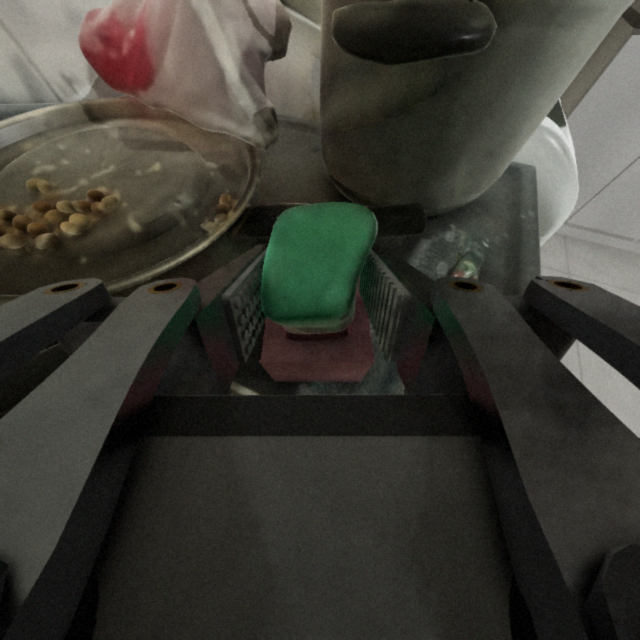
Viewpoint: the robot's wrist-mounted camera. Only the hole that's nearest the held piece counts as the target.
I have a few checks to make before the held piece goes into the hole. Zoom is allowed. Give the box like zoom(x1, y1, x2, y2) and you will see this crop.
zoom(180, 180, 480, 480)
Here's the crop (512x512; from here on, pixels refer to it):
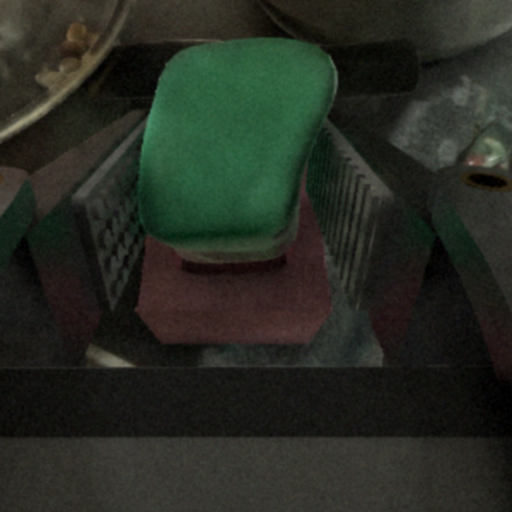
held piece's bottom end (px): x=235, y=188
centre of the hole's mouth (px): x=234, y=210
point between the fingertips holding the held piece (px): x=236, y=153
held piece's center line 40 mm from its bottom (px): x=233, y=144
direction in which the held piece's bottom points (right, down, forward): [0.00, 0.09, 1.00]
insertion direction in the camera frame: [0.00, 0.48, 0.88]
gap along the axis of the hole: 19 mm
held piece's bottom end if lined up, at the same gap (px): x=233, y=177
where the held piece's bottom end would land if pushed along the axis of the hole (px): x=235, y=219
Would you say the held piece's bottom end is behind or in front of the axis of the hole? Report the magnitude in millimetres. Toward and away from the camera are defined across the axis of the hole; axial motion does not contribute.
in front, 4 mm
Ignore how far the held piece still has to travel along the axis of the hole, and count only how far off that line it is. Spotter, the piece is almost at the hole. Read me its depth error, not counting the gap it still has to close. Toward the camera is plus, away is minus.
+4 mm
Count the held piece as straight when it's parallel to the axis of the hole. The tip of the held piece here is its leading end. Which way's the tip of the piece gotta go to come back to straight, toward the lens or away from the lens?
Toward
